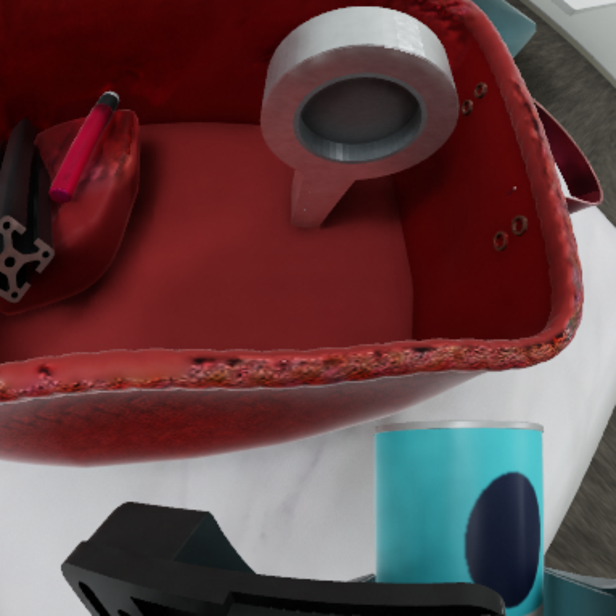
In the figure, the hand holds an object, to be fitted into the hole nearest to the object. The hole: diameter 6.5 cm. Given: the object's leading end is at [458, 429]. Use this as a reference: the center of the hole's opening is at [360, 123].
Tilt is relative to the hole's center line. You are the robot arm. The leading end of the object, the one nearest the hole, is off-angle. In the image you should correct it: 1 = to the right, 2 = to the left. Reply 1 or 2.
2
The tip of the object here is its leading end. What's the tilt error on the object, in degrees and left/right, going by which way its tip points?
8° right
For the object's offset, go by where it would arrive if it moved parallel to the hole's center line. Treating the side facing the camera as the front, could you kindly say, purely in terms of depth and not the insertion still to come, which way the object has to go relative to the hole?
Toward the back
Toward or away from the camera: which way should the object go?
Away from the camera
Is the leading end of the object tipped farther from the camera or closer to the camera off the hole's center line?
Farther
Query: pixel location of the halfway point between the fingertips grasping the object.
[455, 581]
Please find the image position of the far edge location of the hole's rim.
[367, 160]
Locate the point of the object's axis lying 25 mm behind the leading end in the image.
[459, 496]
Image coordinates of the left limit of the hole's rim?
[300, 134]
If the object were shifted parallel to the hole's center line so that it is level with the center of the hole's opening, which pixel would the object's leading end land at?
[407, 104]
